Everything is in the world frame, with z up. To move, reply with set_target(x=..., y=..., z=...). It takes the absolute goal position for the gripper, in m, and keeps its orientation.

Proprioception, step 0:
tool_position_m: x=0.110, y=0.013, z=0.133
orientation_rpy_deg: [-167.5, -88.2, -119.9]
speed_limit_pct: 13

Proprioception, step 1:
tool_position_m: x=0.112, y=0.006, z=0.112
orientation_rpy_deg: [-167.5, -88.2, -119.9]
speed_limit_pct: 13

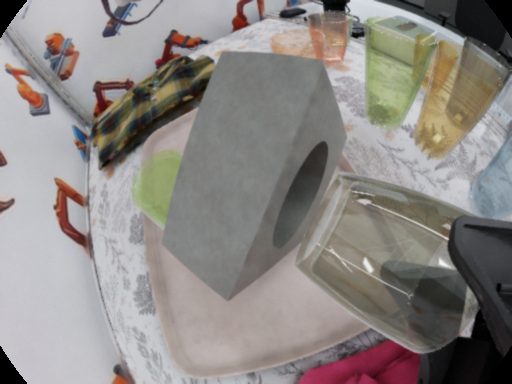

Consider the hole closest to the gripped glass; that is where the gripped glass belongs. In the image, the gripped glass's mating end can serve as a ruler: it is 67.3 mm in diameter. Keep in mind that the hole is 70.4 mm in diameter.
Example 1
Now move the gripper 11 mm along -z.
set_target(x=0.112, y=0.006, z=0.101)
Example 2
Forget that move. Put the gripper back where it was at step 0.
set_target(x=0.110, y=0.013, z=0.133)
